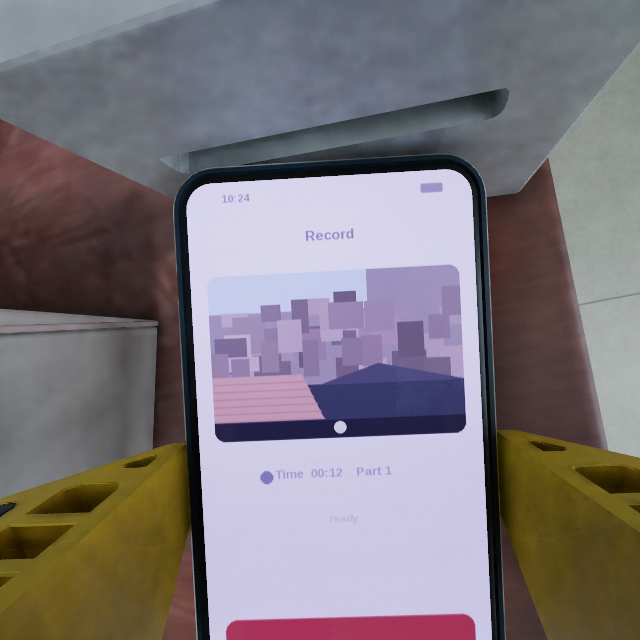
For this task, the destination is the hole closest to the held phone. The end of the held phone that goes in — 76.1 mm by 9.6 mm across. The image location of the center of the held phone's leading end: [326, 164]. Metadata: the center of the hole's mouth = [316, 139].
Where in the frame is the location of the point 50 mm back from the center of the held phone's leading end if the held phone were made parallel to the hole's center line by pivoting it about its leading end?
[336, 364]

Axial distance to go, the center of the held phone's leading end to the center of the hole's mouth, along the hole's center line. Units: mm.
1.9 mm

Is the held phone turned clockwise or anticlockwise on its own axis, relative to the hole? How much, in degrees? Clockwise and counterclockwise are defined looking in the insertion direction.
clockwise, 14 deg

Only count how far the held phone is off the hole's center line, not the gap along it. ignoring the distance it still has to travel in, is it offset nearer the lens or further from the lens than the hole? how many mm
further from the lens, 9.0 mm

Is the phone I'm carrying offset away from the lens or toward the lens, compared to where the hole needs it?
It's offset away from the lens.

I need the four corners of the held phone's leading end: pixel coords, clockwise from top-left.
[190, 164], [464, 148], [450, 164], [204, 178]

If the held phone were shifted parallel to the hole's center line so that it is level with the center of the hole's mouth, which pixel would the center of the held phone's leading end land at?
[326, 156]

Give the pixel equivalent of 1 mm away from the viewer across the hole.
2.2

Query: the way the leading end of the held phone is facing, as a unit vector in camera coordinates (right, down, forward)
[-0.05, -1.00, -0.01]
